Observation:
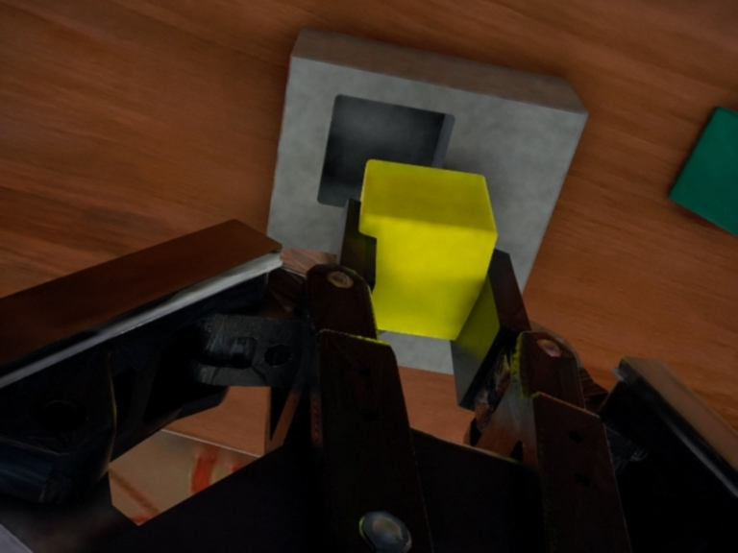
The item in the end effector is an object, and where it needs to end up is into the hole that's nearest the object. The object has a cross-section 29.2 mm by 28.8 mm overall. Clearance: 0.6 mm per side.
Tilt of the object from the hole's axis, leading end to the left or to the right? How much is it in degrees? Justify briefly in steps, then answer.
Leading end at [415, 217]
20 mm back along its center line: [417, 258]
If it were straight, that would be at [418, 258]
The difference has a component of 1.5 px to the left
At about 4.41 px/mm, that's 1.5 / 4.41 = 0.3 mm
Its rear end leans asin(0.3 / 20) = 1° that way, so its leading end points to the right
So: Right, 1°
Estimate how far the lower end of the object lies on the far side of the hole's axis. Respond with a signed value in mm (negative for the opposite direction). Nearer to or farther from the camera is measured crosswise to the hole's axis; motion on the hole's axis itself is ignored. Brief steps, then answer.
Leading end at [415, 217], hole at [383, 160]
Gap along the axis ≈ 8.9 mm
Pushed straight in, it lands at [414, 201]
Its miss has a component of 42.2 px further from the camera
Scale that way ≈ 3.56 px/mm
Offset = 42.2 / 3.56 = 11.9 mm
So: 11.9
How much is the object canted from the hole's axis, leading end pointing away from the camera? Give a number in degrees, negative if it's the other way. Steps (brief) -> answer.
Leading end at [415, 217]
20 mm back along its center line: [417, 258]
If it were straight, that would be at [418, 258]
The difference has a component of 0.1 px further from the camera
At about 3.78 px/mm, that's 0.1 / 3.78 = 0.0 mm
Its rear end leans asin(0.0 / 20) = 0° that way
So: 0
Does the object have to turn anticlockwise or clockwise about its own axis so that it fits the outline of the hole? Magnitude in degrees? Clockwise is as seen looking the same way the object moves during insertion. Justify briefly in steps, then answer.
Across its leading end, its midline runs from [358, 209] to [471, 226]
Matched to the hole, that would run from [359, 206] to [471, 228]
So it's rolled about 2° anticlockwise
So: Clockwise, 2°
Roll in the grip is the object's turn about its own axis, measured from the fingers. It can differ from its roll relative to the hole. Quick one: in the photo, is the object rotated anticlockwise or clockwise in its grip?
It's rotated anticlockwise in its grip.
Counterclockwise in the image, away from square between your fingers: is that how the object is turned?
Yes
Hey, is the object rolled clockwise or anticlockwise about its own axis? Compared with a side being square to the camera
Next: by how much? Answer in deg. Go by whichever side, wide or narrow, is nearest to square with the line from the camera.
Clockwise, 12°
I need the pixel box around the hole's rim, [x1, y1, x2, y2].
[316, 92, 456, 223]
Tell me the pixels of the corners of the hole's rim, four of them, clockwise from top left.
[335, 92], [456, 115], [427, 223], [316, 202]
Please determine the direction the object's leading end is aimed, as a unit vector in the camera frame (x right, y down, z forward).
[0.04, -0.53, 0.84]
